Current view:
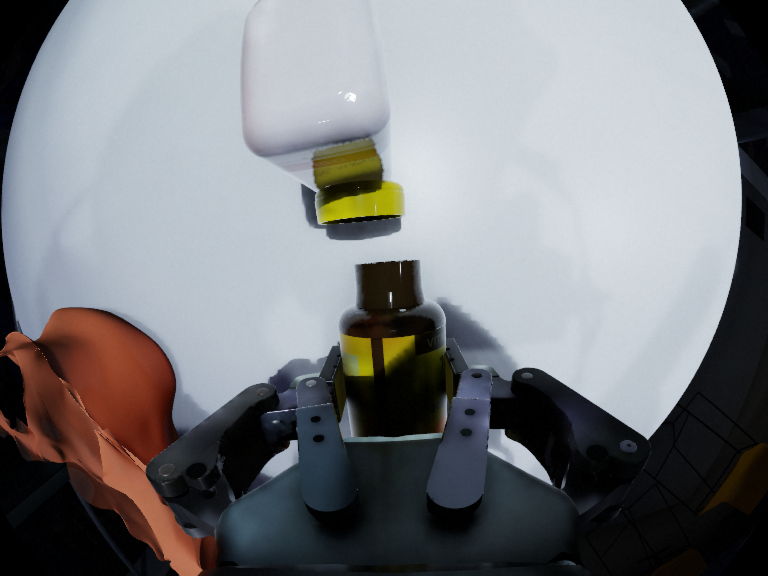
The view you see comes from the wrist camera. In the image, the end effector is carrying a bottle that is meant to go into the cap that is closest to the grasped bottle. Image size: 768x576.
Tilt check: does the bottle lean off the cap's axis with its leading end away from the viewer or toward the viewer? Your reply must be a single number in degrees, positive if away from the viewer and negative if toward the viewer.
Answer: 4
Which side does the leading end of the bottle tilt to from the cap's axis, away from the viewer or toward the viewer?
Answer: Away
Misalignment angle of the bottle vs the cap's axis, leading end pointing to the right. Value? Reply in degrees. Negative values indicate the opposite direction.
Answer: 1
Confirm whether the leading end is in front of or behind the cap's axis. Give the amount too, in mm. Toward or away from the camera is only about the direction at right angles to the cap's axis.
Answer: Unclear from this view: somewhere between 9 mm in front and 19 mm behind. A closer look or another angle would help.
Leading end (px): (387, 261)
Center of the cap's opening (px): (361, 219)
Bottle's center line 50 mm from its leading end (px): (394, 366)
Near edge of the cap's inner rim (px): (359, 216)
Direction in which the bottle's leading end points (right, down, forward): [-0.07, -0.99, -0.10]
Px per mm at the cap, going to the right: 2.2
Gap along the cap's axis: 20 mm
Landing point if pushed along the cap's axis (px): (383, 217)
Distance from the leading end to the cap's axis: 10 mm
